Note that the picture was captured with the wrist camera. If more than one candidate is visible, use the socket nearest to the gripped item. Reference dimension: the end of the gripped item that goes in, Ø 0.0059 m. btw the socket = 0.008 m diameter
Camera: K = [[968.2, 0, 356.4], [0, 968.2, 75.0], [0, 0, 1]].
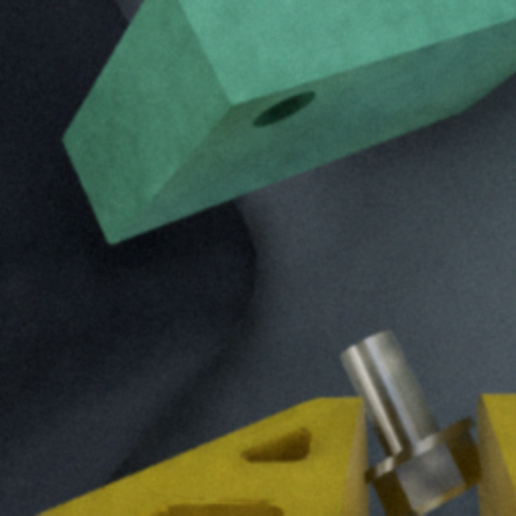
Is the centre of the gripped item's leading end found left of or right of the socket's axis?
left
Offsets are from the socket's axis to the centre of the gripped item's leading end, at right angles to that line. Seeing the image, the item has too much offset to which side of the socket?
The left
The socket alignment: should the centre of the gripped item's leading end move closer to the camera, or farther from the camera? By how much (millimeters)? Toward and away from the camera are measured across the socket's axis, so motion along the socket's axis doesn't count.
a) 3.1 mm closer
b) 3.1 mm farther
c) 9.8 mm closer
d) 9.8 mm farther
b
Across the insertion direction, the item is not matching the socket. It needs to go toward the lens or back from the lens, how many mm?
Back from the lens, 3.1 mm.
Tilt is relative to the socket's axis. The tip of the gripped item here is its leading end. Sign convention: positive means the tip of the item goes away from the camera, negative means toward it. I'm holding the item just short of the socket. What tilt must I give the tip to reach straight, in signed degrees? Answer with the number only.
-8
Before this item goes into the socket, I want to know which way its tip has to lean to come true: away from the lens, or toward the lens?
Toward the lens
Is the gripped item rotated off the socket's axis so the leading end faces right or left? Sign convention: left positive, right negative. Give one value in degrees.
-1
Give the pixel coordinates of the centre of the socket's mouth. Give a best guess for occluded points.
(284, 109)
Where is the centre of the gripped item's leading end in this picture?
(365, 343)
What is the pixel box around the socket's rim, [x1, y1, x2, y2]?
[252, 91, 315, 127]
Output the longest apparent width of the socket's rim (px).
70
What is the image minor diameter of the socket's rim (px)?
17
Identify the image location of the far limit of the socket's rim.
(287, 117)
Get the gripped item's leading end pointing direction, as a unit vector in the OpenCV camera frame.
[-0.44, -0.82, 0.36]
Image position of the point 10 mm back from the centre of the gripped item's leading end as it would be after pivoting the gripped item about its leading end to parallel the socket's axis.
(411, 434)
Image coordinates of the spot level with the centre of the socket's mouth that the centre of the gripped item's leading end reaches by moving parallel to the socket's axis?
(252, 118)
